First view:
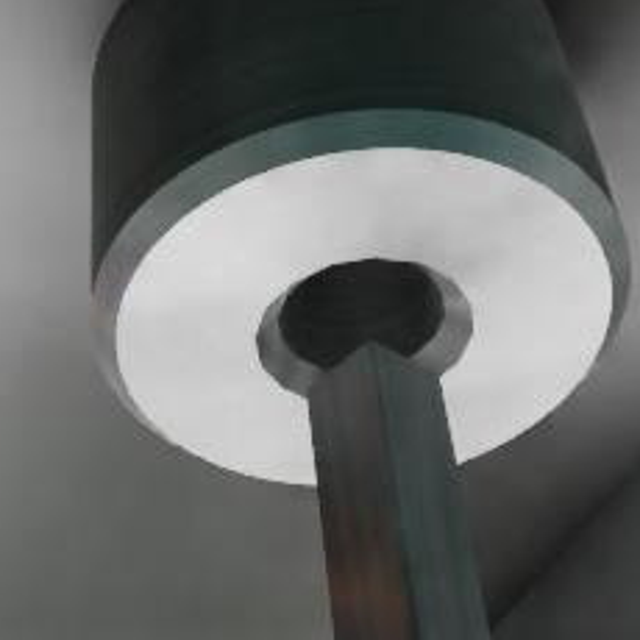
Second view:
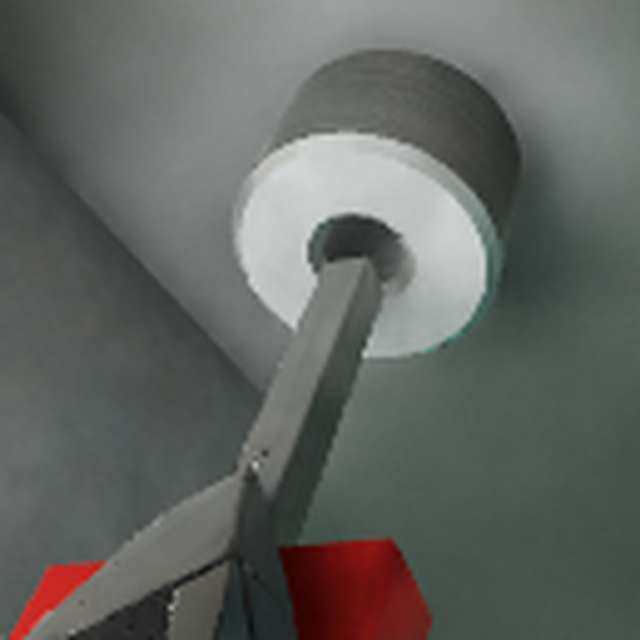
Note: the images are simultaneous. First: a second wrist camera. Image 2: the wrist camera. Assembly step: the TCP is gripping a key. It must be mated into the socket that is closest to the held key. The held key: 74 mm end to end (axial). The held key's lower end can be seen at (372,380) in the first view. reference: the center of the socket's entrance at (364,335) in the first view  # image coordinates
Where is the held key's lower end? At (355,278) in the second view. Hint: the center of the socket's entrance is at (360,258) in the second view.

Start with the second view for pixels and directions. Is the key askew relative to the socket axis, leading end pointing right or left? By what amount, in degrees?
Right, 1°
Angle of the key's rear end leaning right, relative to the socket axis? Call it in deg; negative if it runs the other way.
-1
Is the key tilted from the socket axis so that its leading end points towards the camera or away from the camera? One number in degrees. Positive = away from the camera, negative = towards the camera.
0
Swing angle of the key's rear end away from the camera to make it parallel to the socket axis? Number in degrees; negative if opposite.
0
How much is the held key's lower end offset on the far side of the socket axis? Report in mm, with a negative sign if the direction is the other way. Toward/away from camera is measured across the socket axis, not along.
0.0
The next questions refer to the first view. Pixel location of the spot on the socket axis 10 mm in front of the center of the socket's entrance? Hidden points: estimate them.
(380,433)
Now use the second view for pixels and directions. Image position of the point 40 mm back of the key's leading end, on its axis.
(280,467)
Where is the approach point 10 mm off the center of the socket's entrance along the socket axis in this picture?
(346,298)
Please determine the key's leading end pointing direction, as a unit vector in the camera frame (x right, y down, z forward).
[0.23, -0.48, 0.85]
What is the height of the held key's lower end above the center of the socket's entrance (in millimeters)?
5.0 mm
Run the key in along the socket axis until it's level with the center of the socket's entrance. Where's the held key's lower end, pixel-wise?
(362,259)
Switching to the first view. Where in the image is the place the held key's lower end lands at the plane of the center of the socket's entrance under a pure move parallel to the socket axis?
(364,333)
